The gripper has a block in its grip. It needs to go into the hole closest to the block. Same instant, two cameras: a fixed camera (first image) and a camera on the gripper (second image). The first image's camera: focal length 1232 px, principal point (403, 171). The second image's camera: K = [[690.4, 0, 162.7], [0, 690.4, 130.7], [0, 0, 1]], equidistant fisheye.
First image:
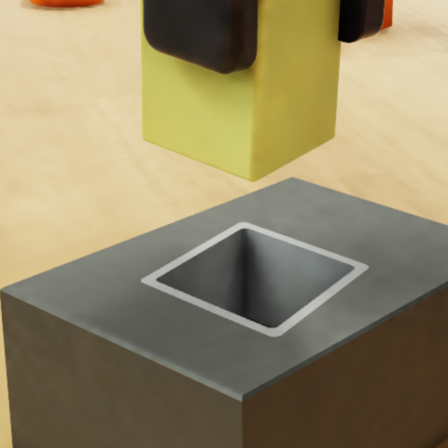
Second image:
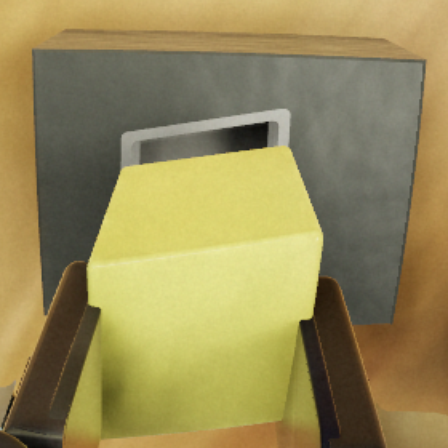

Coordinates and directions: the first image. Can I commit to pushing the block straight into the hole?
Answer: Not yet. Tilt the block's rear end 2.1° away from the camera, pivoting on its leading end. Shift the block 2.9 mm right and 2.8 mm towards the camera. Then slide it straight in.
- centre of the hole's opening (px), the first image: (257, 273)
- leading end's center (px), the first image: (240, 140)
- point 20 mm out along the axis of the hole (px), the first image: (257, 173)
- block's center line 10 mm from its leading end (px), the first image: (241, 88)
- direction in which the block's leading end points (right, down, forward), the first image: [-0.07, 0.93, 0.37]
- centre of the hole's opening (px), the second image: (202, 201)
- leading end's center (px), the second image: (202, 232)
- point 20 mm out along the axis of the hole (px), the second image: (202, 241)
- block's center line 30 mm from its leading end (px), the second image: (201, 332)
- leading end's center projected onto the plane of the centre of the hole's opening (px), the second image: (203, 182)
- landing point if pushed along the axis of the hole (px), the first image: (241, 267)
